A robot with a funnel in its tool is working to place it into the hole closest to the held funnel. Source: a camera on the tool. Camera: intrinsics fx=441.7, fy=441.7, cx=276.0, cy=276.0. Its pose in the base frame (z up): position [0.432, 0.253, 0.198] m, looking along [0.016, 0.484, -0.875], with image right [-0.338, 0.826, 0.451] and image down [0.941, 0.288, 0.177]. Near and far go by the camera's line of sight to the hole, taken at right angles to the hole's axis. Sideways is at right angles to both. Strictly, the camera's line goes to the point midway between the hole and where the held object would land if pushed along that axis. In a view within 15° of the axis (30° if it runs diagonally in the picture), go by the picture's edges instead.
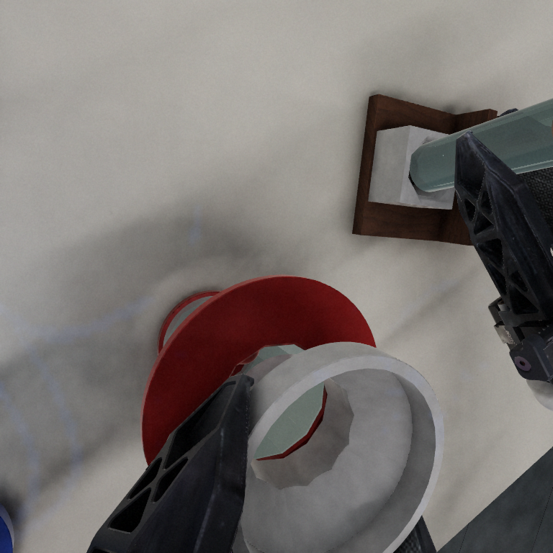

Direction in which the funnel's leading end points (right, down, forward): [-0.43, -0.17, 0.89]

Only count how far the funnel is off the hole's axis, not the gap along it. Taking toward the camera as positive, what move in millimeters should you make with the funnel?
-4 mm
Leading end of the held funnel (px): [279, 409]
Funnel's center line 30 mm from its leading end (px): [329, 459]
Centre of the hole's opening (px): [276, 405]

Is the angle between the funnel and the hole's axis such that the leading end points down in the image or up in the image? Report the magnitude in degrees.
Up, 1°
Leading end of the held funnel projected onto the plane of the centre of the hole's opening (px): [269, 399]

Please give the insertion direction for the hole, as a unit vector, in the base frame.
[0.00, 0.00, -1.00]

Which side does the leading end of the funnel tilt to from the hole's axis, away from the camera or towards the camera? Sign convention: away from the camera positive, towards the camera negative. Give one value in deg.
1

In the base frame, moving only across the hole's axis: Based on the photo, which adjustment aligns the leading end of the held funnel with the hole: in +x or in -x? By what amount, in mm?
+x, 2 mm

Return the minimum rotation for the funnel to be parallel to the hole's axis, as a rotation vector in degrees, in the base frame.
[-1, 0, 0]

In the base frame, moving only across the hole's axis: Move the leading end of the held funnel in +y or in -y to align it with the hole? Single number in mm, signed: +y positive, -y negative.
3
